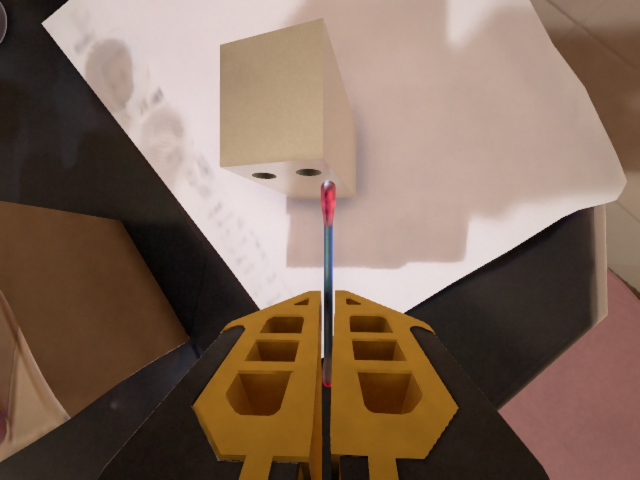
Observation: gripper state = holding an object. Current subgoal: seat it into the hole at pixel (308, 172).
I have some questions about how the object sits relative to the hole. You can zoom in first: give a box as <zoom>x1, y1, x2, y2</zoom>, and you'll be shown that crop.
<zoom>260, 150, 370, 260</zoom>
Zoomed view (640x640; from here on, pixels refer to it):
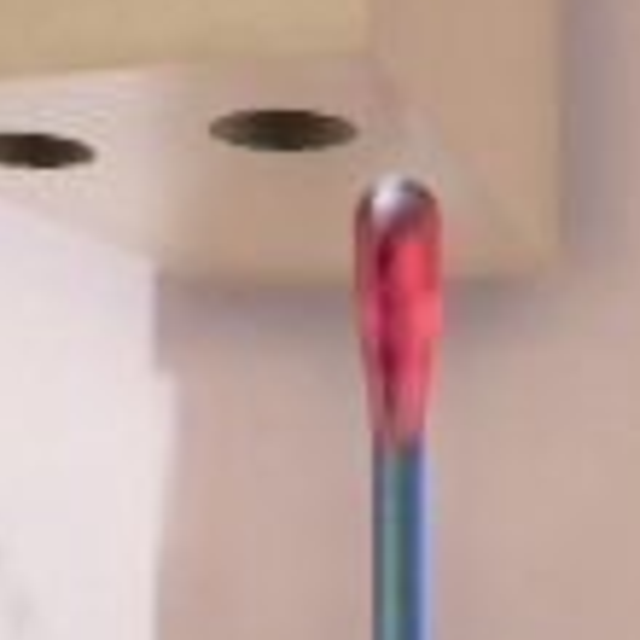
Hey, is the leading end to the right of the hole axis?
Yes
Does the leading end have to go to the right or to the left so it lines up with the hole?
Left
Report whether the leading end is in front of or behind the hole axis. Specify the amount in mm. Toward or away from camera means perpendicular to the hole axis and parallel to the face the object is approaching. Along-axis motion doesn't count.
4 mm behind
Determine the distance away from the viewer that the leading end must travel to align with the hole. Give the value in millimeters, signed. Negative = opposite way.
-4
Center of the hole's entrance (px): (282, 131)
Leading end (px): (397, 178)
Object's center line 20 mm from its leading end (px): (397, 476)
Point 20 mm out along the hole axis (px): (281, 441)
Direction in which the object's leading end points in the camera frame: [0.00, -1.00, 0.00]
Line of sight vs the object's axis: 76°
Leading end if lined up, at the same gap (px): (282, 163)
